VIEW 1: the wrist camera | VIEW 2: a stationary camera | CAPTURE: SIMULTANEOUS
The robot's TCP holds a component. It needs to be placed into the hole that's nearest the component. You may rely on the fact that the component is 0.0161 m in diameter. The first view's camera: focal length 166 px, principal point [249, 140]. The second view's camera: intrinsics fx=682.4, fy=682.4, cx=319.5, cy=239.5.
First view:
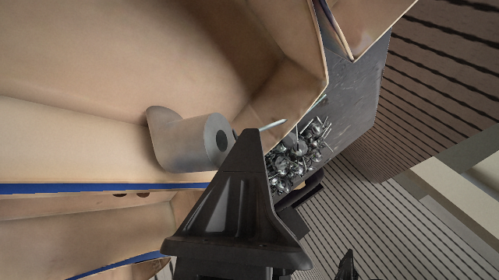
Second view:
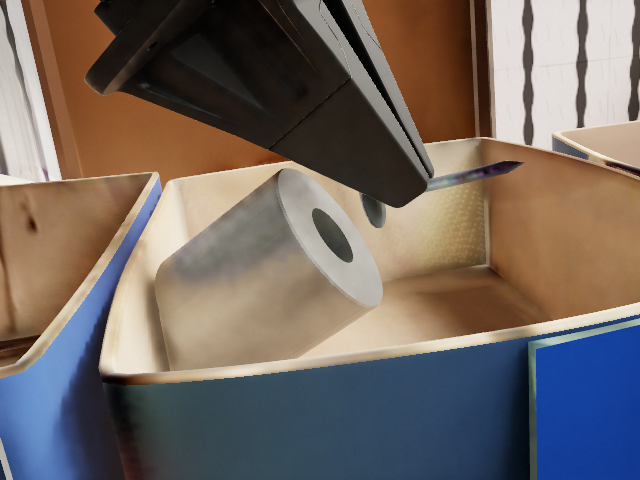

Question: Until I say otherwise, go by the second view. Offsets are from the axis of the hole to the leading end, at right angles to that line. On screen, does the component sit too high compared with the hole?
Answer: Yes

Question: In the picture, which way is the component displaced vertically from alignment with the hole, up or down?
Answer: Up

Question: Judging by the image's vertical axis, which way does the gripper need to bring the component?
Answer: Down

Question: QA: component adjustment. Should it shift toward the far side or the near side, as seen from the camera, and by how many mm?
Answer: Near side, 3 mm

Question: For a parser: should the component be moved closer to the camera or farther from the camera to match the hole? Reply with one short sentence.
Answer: It should be moved closer to the camera.

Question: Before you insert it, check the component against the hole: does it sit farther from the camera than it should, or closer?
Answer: Farther

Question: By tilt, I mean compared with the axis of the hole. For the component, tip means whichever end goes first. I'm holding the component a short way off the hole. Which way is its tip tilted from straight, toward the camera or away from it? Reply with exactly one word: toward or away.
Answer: away

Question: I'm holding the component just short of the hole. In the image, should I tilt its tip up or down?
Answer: Down

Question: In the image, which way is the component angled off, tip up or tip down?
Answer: Tip up
